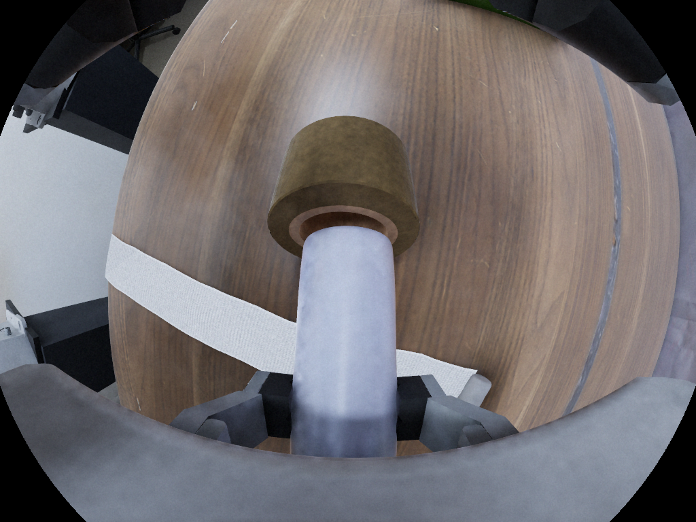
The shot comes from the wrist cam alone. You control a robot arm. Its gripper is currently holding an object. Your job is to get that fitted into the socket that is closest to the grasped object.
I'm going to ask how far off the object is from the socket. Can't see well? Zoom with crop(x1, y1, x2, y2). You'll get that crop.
crop(150, 60, 530, 440)
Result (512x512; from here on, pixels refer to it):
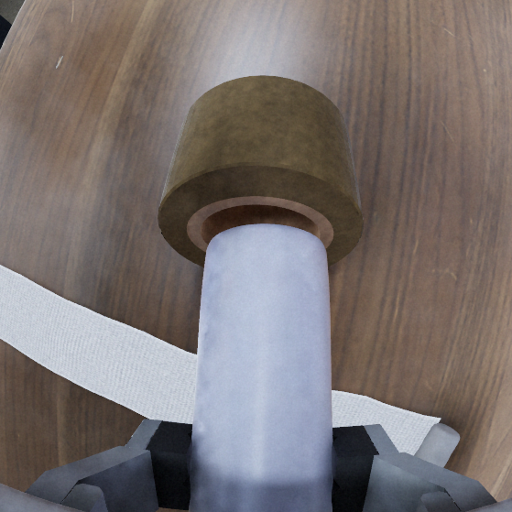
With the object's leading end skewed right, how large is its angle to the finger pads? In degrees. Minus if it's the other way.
0
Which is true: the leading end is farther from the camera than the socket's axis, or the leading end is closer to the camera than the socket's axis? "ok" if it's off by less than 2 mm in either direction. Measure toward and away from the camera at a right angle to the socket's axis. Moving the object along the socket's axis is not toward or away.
ok
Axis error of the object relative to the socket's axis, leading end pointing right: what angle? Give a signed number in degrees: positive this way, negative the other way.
-1
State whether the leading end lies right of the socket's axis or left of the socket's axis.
Right
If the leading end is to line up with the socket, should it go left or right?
Left
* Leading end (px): (266, 249)
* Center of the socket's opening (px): (259, 236)
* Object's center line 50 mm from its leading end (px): (262, 427)
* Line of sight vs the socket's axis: 58 deg
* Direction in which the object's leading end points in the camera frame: [0.02, -0.90, 0.43]
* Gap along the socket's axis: 4.3 mm
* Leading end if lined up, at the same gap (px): (259, 248)
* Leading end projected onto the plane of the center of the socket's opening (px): (267, 237)
